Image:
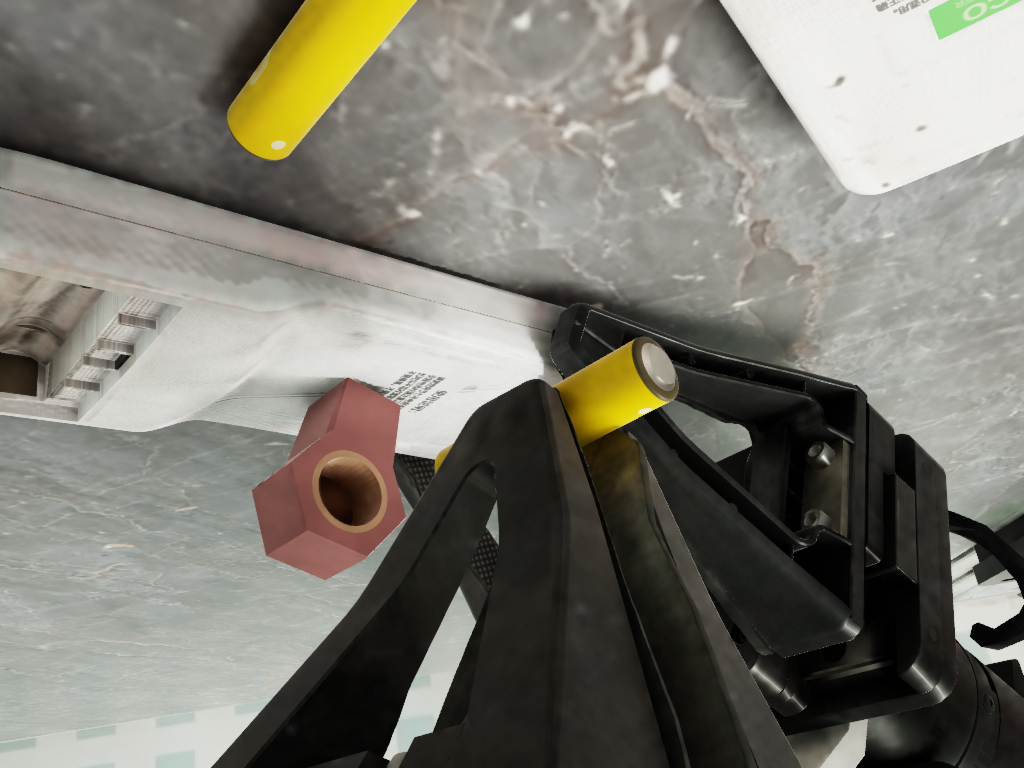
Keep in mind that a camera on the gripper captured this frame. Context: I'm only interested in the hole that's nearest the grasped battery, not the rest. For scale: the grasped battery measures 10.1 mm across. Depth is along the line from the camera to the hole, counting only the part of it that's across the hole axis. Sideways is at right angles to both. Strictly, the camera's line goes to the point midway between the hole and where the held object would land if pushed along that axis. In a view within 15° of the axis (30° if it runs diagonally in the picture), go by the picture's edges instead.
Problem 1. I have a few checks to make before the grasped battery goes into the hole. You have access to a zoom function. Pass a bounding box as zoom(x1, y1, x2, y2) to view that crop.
zoom(200, 330, 630, 760)
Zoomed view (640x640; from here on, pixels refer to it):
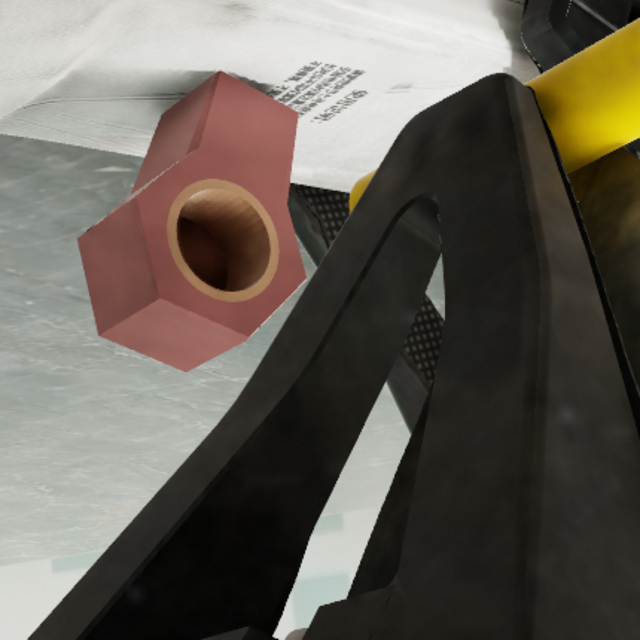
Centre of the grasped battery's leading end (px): (374, 222)
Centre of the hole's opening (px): (224, 239)
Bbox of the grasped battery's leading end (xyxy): [340, 180, 407, 264]
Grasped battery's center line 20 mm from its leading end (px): (505, 150)
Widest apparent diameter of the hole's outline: 108 px
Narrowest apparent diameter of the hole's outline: 87 px
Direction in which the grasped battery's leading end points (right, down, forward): [-0.71, 0.42, 0.56]
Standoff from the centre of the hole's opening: 25.4 mm
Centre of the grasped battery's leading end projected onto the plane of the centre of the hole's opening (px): (252, 291)
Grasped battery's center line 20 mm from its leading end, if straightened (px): (490, 156)
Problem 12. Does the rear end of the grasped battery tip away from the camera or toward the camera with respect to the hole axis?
Away
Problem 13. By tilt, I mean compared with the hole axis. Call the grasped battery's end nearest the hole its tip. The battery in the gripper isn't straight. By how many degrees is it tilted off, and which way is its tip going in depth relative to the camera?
7°, tip toward the camera
